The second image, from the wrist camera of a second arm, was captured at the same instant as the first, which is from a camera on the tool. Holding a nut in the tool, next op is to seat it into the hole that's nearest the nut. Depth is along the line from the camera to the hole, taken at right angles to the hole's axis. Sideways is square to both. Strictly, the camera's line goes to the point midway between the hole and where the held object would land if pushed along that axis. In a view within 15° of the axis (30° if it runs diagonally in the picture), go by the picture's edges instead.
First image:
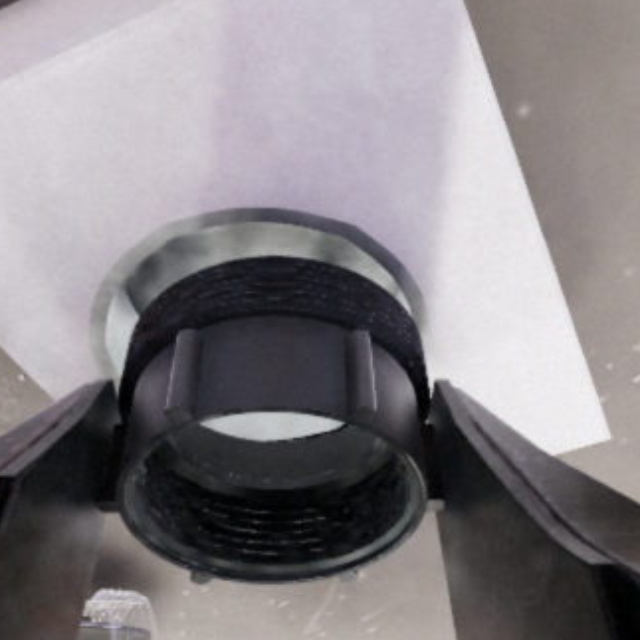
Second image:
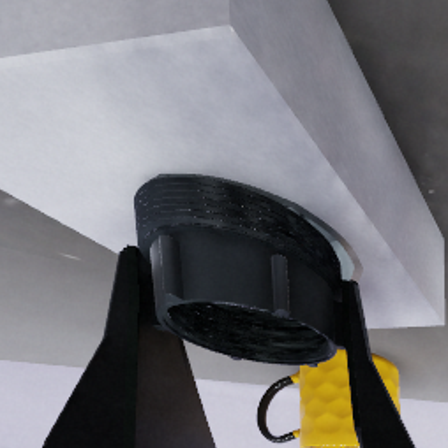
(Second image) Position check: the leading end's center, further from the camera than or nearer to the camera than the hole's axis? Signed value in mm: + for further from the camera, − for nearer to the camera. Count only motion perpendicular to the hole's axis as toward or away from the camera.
-3.4

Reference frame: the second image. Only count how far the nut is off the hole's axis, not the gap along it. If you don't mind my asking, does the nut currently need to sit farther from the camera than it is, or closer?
farther

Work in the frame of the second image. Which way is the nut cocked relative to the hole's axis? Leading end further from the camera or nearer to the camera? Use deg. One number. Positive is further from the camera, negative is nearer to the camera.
+1
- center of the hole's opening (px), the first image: (261, 344)
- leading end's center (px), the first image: (278, 362)
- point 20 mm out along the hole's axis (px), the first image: (259, 426)
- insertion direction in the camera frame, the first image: [-0.04, -0.63, 0.77]
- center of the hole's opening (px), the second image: (263, 249)
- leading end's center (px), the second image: (248, 241)
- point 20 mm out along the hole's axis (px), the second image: (266, 308)
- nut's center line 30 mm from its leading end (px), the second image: (254, 332)
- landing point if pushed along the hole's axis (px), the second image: (248, 239)
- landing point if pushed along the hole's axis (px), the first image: (278, 360)

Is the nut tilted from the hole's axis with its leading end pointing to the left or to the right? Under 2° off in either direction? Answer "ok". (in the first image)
ok
